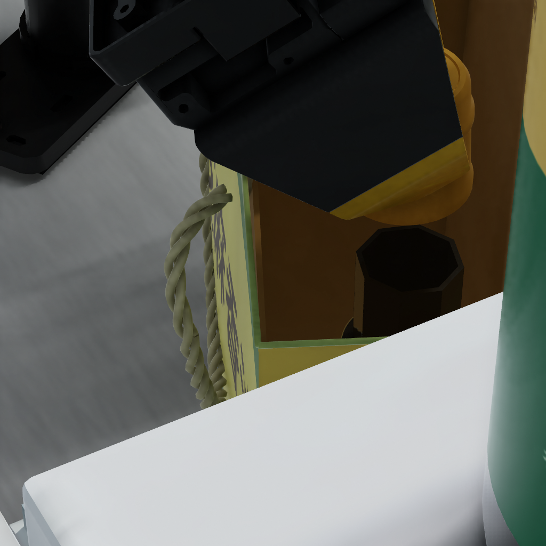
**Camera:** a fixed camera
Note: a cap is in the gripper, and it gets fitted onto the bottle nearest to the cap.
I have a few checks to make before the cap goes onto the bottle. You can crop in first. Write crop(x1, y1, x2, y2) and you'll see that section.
crop(260, 80, 520, 340)
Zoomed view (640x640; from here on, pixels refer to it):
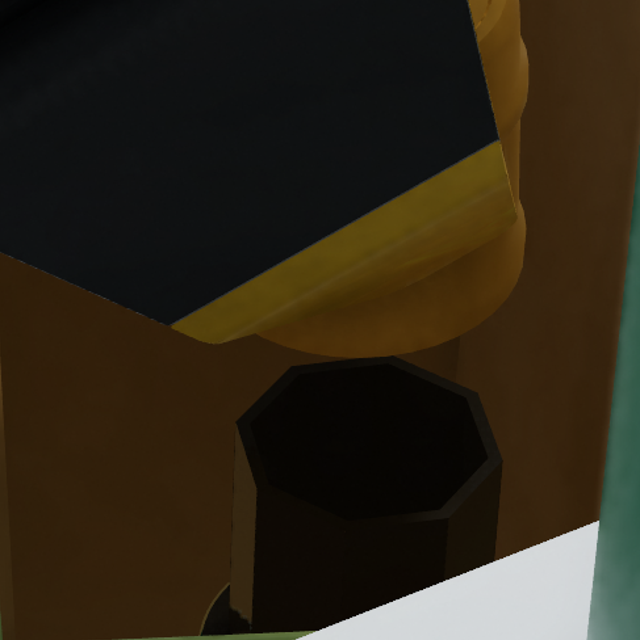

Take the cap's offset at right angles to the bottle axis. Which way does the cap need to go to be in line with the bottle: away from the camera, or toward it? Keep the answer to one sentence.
It needs to go toward the camera.

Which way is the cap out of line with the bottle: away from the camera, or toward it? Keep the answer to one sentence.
It is out of line away from the camera.

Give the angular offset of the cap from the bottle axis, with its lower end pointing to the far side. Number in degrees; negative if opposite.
1
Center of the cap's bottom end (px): (361, 251)
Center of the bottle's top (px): (369, 440)
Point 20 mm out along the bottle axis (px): (377, 295)
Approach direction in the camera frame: [0.00, 0.74, 0.67]
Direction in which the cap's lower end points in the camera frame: [0.06, 0.74, 0.68]
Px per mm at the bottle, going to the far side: 6.3
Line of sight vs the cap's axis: 50°
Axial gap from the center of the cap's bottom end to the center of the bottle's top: 20 mm
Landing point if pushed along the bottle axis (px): (352, 397)
